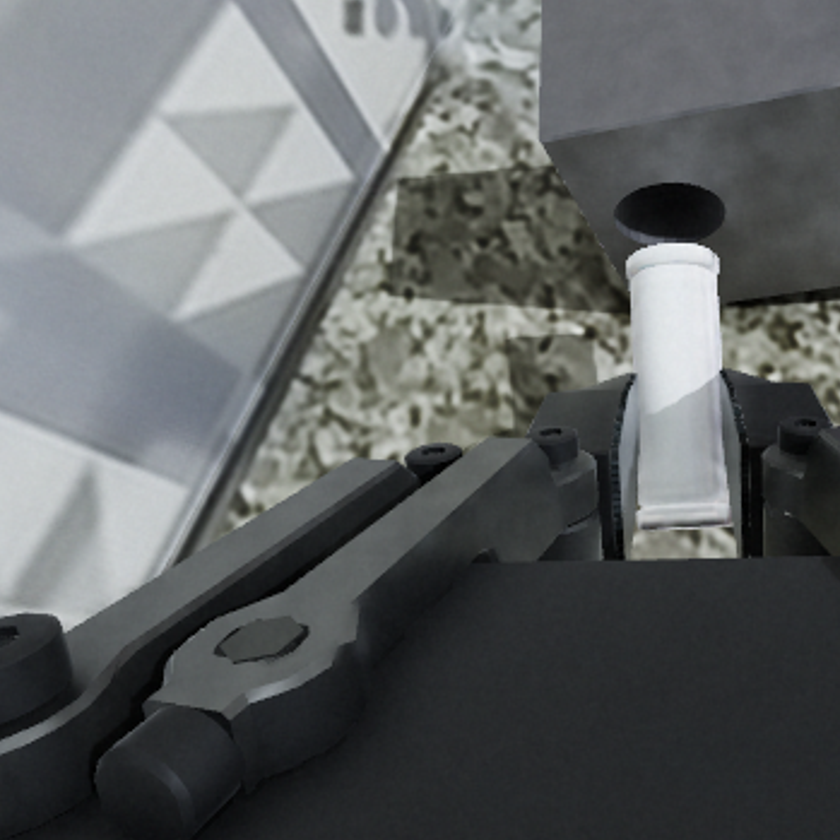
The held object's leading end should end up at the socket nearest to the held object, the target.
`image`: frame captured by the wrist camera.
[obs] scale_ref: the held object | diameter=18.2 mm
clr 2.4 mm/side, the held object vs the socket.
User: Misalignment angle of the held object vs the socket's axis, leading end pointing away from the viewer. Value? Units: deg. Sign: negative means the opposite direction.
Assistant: -10
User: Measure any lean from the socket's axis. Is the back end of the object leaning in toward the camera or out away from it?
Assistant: away
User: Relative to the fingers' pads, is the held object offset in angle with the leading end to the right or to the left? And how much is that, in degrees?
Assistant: 1° left
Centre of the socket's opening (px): (669, 216)
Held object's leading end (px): (671, 259)
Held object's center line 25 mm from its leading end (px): (678, 380)
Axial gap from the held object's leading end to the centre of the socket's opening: 9.8 mm
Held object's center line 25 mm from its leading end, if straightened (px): (677, 373)
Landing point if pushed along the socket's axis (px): (669, 217)
